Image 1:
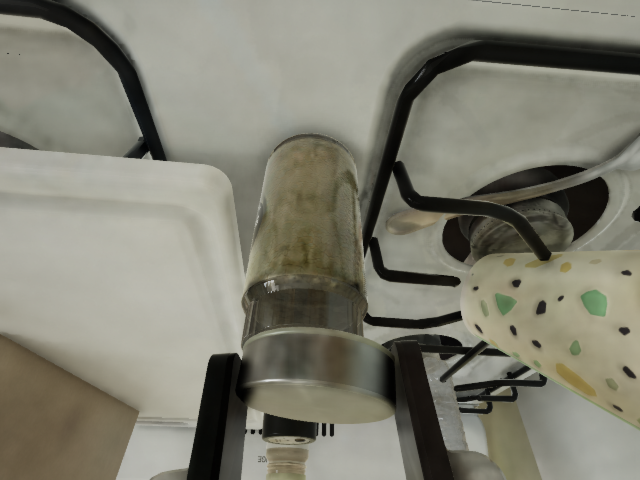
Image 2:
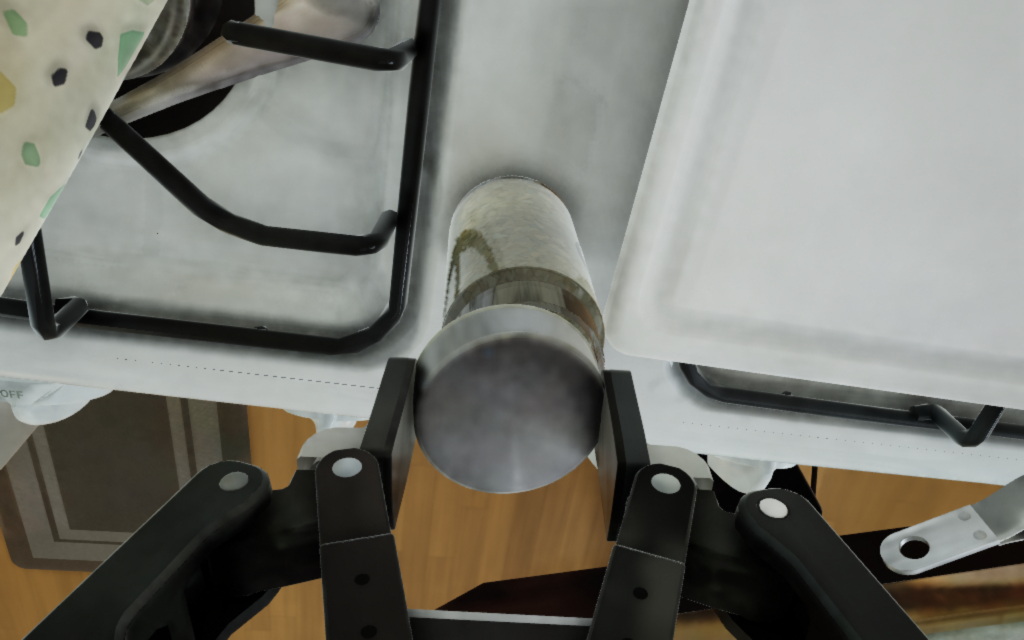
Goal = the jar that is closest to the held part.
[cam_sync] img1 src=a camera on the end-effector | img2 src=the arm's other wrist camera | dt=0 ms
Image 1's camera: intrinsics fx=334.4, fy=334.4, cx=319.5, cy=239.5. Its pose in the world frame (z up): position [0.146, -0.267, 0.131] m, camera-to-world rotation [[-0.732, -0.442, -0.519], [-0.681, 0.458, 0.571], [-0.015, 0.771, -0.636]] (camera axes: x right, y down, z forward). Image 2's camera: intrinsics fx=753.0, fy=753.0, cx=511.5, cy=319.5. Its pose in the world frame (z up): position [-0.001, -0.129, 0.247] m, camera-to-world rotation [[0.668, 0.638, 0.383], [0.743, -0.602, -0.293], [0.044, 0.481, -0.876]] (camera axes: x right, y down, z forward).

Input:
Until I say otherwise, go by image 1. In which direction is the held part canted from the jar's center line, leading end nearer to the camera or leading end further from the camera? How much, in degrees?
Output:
nearer, 1 degree
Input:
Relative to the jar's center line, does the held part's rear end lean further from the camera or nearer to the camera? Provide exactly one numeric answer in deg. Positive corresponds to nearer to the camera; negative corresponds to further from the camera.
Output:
-1
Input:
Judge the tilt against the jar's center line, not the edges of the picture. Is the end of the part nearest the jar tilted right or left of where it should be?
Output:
right
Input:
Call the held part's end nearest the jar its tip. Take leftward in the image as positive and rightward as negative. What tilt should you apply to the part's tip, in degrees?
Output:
4°
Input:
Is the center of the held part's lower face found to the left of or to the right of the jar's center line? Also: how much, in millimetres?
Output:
right, 5.0 mm
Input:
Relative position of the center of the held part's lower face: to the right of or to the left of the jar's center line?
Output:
right
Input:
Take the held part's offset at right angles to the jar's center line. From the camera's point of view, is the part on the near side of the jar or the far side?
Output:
The near side.
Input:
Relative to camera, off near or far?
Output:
Near
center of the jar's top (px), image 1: (302, 351)
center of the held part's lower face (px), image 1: (318, 358)
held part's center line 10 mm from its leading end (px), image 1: (315, 393)
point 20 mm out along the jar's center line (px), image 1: (299, 422)
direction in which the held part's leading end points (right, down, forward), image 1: [0.09, -0.78, 0.62]
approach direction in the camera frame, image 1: [0.01, -0.77, 0.64]
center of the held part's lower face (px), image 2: (505, 386)
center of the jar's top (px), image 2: (526, 371)
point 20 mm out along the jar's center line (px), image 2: (532, 420)
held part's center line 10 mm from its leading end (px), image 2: (510, 410)
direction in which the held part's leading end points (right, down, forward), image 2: [-0.12, -0.47, 0.88]
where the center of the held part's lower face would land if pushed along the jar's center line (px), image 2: (505, 379)
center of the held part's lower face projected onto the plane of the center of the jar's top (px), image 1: (319, 348)
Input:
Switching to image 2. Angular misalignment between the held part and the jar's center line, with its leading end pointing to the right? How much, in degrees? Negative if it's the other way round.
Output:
-4
